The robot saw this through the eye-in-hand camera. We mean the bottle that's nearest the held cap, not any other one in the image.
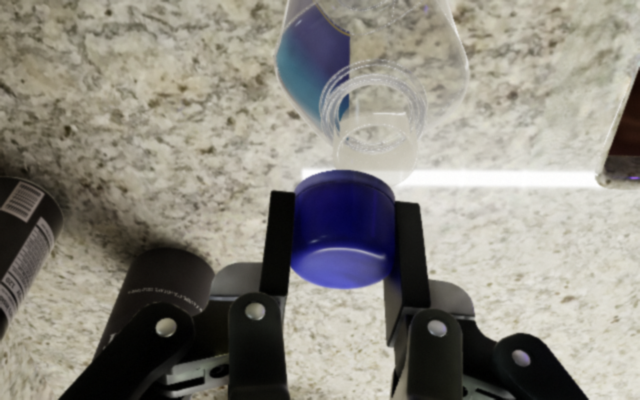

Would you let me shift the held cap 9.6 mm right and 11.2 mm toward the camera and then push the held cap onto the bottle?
Not yet. Swing the held cap's tail end 15° toward the camera, pivoting on its leading end. Then make that move, and guide it straight on.
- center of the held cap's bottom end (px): (343,200)
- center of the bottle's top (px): (375,156)
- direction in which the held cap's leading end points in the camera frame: [0.05, -0.82, 0.57]
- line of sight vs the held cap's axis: 55°
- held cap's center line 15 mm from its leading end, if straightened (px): (342,235)
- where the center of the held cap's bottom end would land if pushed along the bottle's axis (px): (343,186)
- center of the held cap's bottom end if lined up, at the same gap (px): (376,170)
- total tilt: 15°
